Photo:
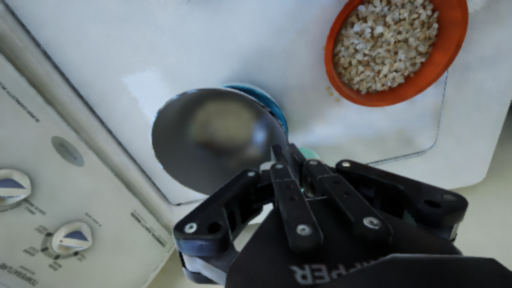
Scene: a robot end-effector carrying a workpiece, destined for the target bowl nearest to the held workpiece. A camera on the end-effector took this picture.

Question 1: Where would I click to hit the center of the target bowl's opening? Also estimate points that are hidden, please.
[238, 134]

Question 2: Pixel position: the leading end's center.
[227, 126]

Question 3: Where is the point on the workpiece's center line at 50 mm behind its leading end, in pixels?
[219, 154]

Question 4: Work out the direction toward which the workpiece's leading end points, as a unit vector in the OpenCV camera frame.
[0.02, -0.55, 0.83]

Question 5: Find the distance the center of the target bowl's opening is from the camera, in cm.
22.7 cm

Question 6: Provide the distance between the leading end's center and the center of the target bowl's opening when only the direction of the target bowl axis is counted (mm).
4.2 mm

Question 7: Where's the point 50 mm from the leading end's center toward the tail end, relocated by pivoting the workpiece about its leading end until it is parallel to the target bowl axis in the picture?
[217, 154]

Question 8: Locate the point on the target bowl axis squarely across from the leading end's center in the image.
[237, 136]

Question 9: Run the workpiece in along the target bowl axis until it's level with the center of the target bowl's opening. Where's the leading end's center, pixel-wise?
[227, 124]

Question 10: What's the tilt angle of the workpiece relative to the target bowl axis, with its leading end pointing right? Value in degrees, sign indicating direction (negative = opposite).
-2

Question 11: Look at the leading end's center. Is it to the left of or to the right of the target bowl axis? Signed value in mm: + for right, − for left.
-14.1

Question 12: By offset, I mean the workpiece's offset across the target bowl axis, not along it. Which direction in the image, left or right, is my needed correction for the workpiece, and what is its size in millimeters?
Right, 14.1 mm

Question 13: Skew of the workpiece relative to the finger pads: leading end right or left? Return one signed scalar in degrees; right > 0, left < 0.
+7

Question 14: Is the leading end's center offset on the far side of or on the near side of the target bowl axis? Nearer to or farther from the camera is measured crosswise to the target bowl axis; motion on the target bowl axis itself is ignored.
Near side
